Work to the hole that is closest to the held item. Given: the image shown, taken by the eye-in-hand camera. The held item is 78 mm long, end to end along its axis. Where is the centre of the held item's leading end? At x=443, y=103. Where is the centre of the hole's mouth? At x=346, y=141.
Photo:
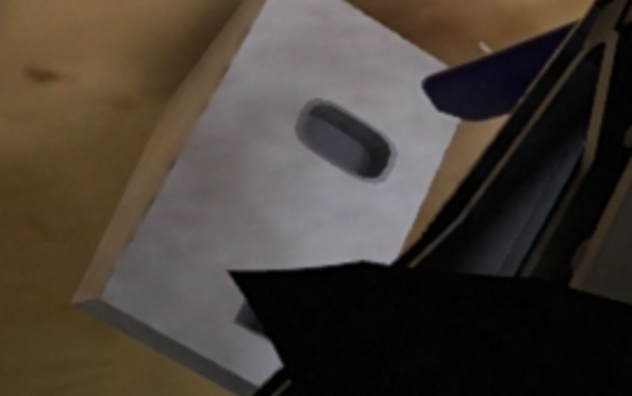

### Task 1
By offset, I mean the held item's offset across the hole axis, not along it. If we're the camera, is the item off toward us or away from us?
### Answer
away from us

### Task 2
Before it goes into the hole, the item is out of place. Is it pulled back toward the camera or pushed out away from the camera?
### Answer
Pushed out

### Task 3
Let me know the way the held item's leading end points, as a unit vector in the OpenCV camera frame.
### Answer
[-0.44, 0.27, 0.85]

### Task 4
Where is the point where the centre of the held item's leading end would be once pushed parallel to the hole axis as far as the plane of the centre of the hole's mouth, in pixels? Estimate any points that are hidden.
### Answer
x=362, y=138

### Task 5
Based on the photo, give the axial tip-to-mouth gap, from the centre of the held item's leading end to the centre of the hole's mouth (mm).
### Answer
33.8 mm

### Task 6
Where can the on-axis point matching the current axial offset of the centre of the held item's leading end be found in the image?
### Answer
x=425, y=106

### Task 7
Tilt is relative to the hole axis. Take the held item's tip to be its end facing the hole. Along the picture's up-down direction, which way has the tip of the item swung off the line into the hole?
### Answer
Upward

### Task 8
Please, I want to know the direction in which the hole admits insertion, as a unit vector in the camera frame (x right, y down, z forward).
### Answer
[-0.37, 0.28, 0.89]

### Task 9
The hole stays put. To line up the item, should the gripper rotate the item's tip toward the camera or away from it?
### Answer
Rotate the tip 4° away from the camera.

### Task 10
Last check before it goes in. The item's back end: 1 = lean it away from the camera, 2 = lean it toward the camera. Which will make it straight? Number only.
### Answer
2

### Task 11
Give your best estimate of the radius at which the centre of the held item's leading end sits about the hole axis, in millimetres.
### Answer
2.9 mm
